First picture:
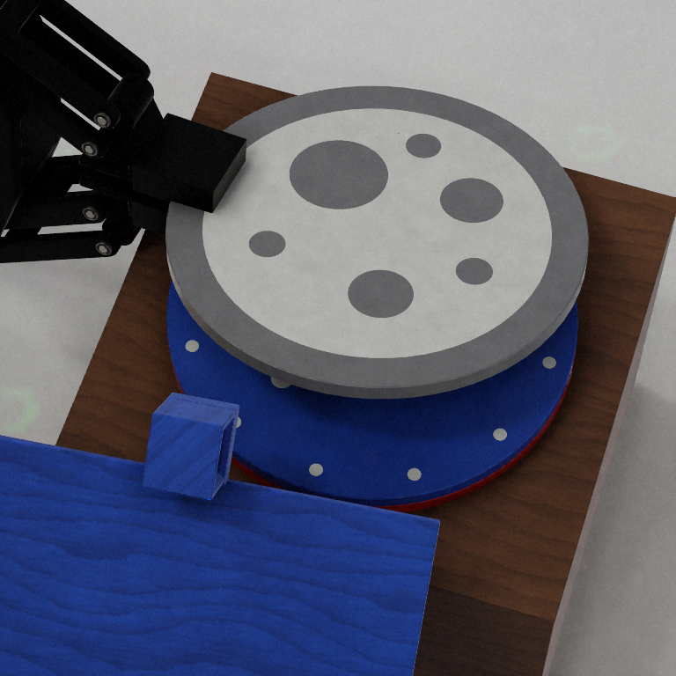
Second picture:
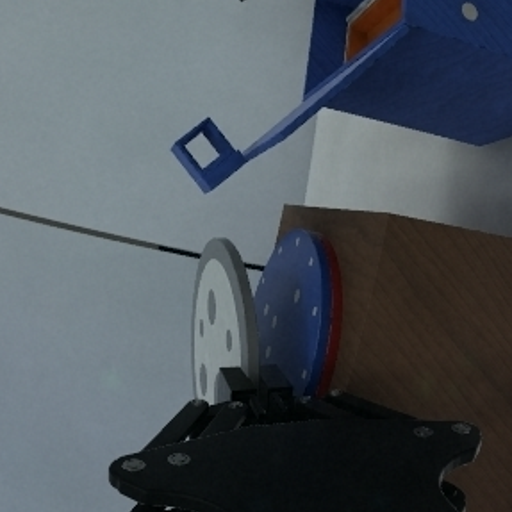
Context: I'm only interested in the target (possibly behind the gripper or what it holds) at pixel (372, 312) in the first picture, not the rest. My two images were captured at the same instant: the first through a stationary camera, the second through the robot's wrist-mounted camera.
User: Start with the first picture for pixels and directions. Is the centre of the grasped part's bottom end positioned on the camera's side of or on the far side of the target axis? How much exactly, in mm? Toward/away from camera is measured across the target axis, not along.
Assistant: Far side, 8.0 mm
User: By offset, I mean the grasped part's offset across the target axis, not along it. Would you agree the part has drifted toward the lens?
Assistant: No
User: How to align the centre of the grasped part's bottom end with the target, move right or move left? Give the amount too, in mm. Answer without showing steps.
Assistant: Left, 0.2 mm
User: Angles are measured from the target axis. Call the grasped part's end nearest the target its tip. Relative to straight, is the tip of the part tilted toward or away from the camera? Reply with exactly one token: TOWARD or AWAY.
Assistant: TOWARD
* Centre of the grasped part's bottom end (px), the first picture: (376, 240)
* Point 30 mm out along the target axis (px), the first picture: (375, 243)
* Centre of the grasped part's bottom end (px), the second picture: (224, 357)
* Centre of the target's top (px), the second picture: (272, 344)
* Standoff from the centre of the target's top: 18.0 mm
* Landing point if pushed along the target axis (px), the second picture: (268, 364)
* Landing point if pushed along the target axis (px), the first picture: (374, 281)
